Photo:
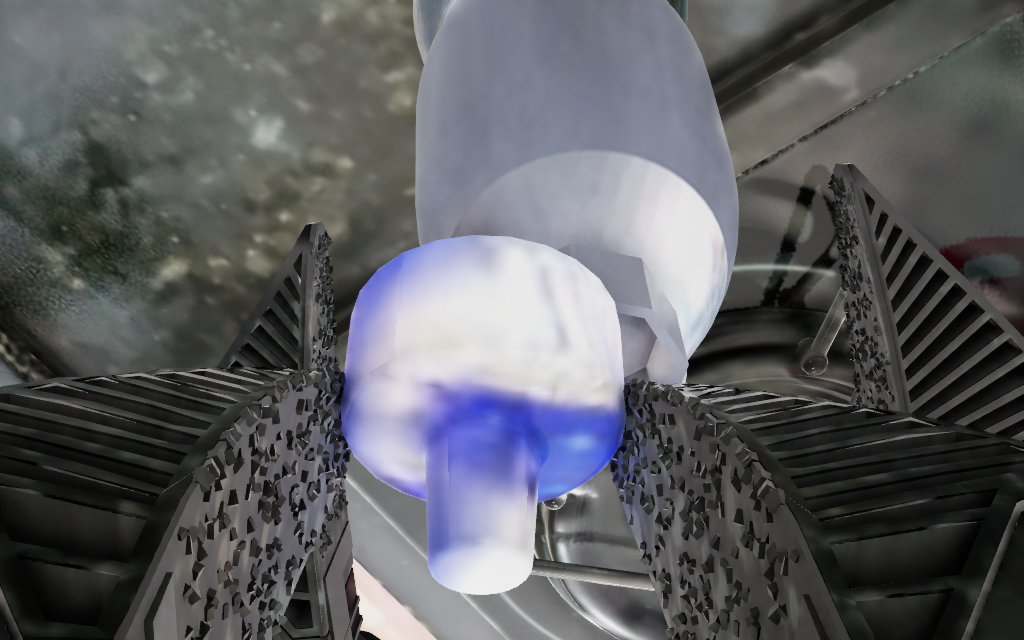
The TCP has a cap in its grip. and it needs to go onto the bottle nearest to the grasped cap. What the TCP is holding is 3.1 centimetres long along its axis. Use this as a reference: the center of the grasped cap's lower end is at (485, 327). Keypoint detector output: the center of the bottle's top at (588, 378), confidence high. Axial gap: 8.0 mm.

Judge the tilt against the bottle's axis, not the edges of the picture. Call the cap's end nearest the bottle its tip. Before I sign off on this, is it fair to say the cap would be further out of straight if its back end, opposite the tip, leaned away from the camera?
Yes

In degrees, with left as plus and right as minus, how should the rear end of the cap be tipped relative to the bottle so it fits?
-2°

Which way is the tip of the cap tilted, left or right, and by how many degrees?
Right, 2 degrees

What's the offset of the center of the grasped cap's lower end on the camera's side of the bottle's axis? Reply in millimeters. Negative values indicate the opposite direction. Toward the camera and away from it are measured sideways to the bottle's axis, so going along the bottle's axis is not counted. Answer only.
14

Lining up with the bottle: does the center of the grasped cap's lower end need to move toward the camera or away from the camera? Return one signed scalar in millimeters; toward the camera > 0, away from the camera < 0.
-14

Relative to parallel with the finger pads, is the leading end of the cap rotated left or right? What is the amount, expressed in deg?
0°

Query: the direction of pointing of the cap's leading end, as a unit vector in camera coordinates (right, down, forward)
[0.00, -0.75, 0.66]

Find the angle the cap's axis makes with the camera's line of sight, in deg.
49°

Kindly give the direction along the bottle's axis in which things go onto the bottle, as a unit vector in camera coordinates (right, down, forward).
[-0.02, -0.54, 0.84]

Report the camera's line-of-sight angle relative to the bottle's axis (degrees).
36°

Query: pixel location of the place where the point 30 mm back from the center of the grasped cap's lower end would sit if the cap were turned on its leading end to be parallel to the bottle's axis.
(485, 506)

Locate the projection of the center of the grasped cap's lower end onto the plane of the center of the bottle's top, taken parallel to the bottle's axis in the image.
(485, 290)
